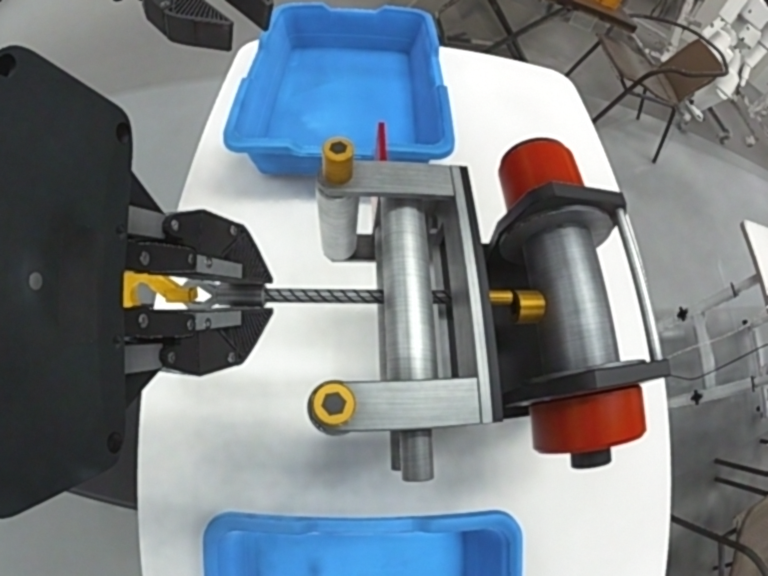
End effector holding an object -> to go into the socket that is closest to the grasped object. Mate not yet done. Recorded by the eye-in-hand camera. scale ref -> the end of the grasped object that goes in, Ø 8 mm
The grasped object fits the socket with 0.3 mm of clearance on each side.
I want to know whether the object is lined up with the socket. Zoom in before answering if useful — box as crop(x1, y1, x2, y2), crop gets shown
crop(460, 250, 560, 350)
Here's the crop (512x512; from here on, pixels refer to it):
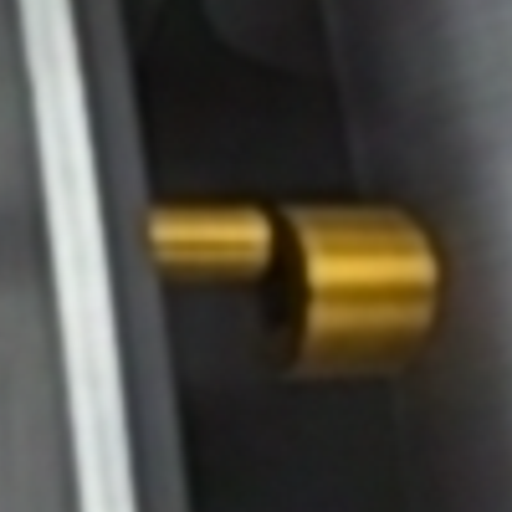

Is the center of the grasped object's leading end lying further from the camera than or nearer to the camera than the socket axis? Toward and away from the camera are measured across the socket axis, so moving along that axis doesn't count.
Nearer

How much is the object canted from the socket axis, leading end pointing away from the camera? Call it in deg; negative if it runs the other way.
0
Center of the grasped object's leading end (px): [257, 243]
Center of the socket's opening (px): [274, 293]
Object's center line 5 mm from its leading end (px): [219, 243]
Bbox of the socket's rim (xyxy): [257, 253, 291, 332]
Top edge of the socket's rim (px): [273, 253]
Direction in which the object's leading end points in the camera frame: [0.99, 0.01, 0.10]
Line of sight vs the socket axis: 64 deg
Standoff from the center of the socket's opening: 4.2 mm
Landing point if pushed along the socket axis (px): [290, 243]
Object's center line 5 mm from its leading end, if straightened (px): [219, 243]
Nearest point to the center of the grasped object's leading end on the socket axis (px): [242, 293]
